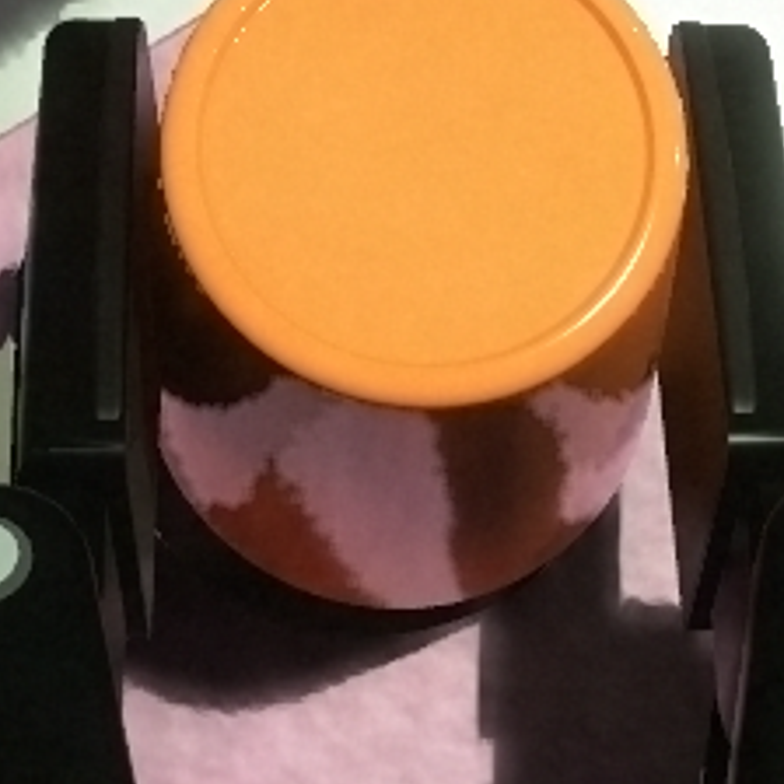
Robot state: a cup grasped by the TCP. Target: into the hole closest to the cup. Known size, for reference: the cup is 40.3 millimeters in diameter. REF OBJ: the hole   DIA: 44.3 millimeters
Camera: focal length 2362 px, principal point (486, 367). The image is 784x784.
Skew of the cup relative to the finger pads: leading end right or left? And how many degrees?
0°

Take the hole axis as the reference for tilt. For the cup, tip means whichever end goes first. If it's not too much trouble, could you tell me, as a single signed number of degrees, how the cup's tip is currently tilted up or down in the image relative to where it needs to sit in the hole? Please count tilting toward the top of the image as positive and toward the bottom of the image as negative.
-4°

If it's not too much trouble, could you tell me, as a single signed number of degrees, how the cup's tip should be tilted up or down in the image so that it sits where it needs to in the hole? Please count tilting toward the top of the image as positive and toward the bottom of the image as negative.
+4°

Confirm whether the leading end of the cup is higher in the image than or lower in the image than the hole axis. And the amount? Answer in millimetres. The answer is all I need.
0.3 mm lower
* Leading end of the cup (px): (399, 355)
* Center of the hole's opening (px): (368, 365)
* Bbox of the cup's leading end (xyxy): [143, 114, 651, 609]
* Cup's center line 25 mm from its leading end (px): (409, 273)
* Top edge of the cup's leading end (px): (399, 114)
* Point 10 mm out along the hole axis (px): (370, 346)

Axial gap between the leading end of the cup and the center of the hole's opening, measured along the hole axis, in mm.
Hard to tell from nearly end-on: probably 5 to 25 mm. A side view would help.
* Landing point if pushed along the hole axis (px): (396, 369)
